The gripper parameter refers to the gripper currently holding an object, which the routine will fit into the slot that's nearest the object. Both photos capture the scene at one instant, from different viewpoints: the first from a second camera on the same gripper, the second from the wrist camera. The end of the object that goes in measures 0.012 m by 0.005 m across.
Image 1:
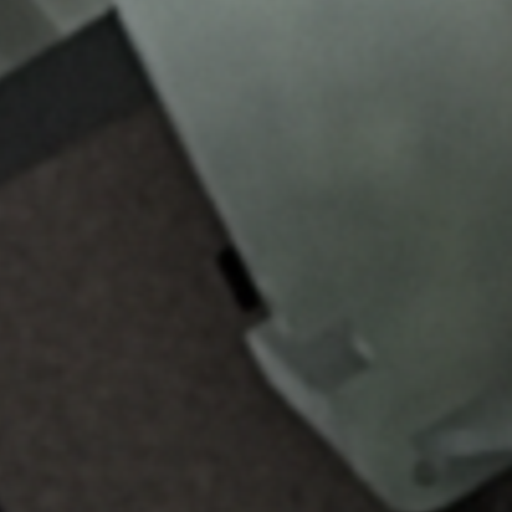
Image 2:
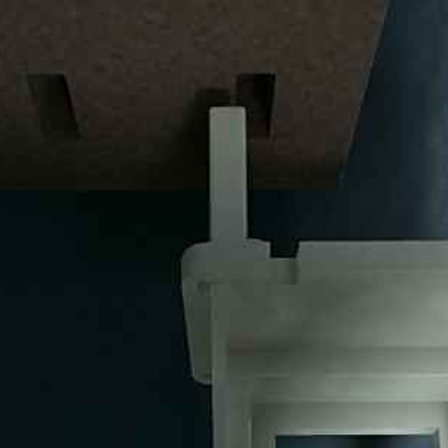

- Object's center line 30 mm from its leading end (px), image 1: (466, 444)
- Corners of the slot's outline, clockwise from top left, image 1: (213, 255), (350, 180), (377, 239), (243, 314)

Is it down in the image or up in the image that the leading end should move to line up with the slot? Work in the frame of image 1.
Up

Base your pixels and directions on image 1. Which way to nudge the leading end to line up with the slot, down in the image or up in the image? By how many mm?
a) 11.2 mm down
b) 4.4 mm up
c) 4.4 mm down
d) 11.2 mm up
b

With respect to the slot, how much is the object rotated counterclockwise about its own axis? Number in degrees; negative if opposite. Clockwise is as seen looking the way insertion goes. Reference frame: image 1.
1
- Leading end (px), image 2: (227, 135)
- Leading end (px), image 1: (321, 318)

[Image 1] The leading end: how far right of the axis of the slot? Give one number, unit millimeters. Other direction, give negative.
0.1
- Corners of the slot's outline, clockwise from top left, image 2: (236, 73), (276, 73), (269, 138), (233, 138)
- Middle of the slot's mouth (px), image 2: (253, 107)
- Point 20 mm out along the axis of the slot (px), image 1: (373, 313)

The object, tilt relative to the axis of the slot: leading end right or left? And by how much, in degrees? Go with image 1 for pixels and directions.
Left, 1 degree

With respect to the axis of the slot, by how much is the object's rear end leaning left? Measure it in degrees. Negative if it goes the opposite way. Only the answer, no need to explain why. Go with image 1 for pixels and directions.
-1
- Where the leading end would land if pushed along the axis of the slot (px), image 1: (301, 300)
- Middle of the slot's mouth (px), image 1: (296, 247)
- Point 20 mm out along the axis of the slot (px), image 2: (258, 233)
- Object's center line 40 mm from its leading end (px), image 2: (229, 402)
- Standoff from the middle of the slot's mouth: 5.7 mm
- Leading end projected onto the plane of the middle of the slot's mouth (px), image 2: (225, 100)

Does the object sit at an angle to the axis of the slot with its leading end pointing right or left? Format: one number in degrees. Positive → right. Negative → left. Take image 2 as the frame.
1

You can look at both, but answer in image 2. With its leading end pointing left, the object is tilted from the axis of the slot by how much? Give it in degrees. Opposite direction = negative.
-1
